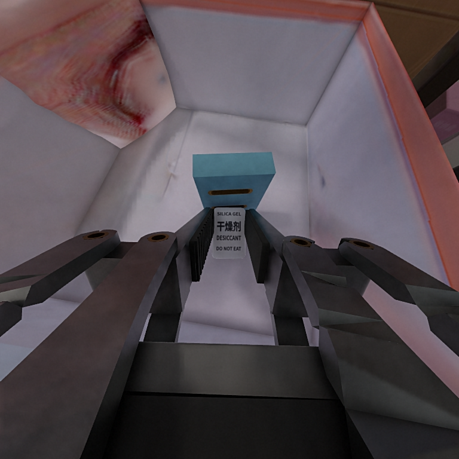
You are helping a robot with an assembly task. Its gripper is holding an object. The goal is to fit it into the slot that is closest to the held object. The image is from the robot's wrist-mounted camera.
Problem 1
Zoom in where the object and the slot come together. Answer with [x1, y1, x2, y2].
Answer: [180, 170, 280, 270]
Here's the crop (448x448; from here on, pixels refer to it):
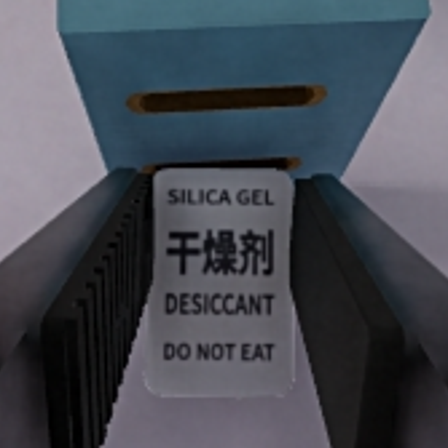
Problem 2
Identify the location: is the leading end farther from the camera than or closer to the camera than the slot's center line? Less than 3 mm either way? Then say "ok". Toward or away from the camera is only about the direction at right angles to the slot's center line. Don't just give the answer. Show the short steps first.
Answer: Leading end at (221, 168), slot at (221, 167)
Gap along the axis ≈ 2.9 mm
Pushed straight in, it lands at (220, 154)
Its miss has a component of 12.7 px closer to the camera
Scale that way ≈ 2.14 px/mm
Offset = 12.7 / 2.14 = 5.9 mm
=> closer
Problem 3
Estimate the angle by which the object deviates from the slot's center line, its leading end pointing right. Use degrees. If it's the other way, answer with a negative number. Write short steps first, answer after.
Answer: Leading end at (221, 168)
30 mm back along its center line: (219, 317)
If it were straight, that would be at (233, 314)
The difference has a component of 14.6 px left
At about 5.27 px/mm, that's 14.6 / 5.27 = 2.8 mm
Its tail end leans asin(2.8 / 30) = 5° that way, so its leading end points right
=> +5
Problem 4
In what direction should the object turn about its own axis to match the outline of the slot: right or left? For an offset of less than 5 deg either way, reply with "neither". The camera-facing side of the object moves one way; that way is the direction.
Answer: neither
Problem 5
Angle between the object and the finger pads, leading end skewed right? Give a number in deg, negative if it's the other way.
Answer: -1
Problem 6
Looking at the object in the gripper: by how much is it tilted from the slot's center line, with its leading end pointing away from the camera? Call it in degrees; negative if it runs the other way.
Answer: -8
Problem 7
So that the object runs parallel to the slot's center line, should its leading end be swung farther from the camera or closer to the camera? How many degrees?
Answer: farther, 8 deg
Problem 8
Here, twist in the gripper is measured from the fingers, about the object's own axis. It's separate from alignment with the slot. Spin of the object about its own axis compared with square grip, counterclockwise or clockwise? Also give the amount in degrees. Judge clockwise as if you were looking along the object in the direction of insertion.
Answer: counterclockwise, 1 deg
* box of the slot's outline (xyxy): [150, 158, 292, 176]
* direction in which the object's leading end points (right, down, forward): [0.01, -0.99, 0.14]
